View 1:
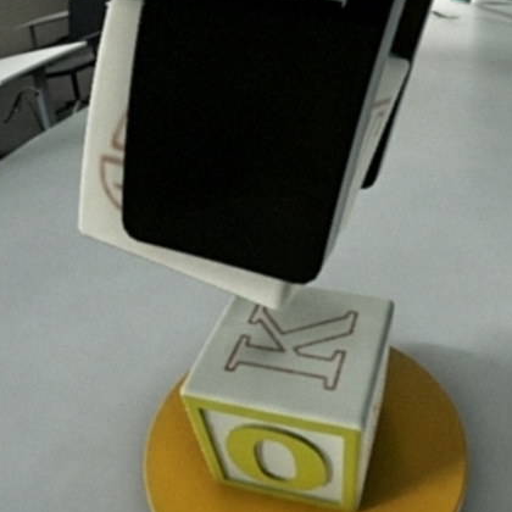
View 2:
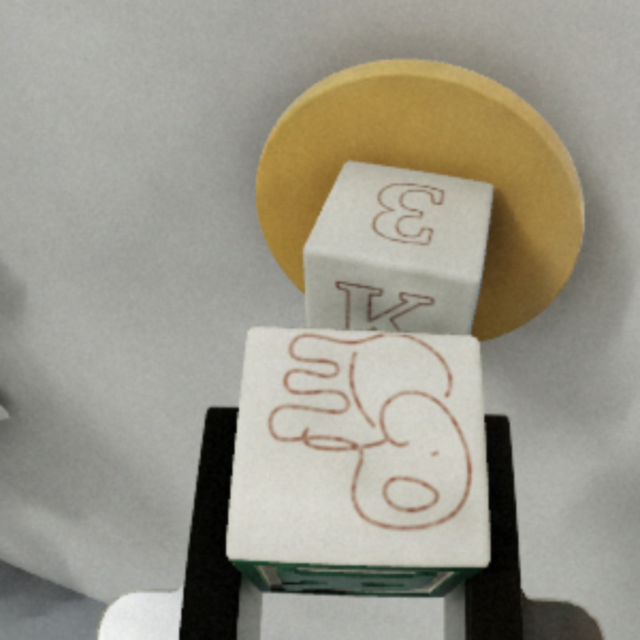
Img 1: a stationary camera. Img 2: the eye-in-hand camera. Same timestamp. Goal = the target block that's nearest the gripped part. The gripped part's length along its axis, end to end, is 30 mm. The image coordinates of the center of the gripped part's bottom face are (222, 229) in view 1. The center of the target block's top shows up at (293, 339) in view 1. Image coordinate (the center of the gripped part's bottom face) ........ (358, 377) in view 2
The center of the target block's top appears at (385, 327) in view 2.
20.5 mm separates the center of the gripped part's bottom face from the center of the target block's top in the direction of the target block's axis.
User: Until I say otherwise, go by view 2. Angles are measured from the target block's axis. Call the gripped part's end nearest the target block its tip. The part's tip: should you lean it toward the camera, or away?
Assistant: away

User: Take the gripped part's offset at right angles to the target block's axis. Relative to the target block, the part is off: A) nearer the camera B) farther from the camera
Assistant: A

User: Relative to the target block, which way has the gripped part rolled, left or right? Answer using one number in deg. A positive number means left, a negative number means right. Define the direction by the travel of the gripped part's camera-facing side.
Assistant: -3

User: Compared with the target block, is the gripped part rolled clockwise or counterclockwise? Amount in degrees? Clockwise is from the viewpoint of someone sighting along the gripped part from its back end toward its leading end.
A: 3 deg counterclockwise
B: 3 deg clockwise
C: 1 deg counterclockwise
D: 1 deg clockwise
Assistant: B

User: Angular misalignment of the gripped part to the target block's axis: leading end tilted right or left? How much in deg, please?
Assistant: left, 14 deg

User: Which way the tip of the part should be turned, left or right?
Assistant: It should be turned to the right.

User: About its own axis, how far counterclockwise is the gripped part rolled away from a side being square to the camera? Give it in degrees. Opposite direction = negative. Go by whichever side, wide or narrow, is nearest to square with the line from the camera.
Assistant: -2
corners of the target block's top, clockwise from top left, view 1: (243, 273), (396, 297), (365, 430), (175, 392)
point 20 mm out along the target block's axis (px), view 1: (287, 239)
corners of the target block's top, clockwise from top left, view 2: (300, 247), (482, 279), (457, 396), (306, 366)
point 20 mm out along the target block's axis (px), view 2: (359, 414)
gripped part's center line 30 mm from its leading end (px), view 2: (353, 581)
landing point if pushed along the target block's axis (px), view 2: (386, 286)
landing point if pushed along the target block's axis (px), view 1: (239, 331)
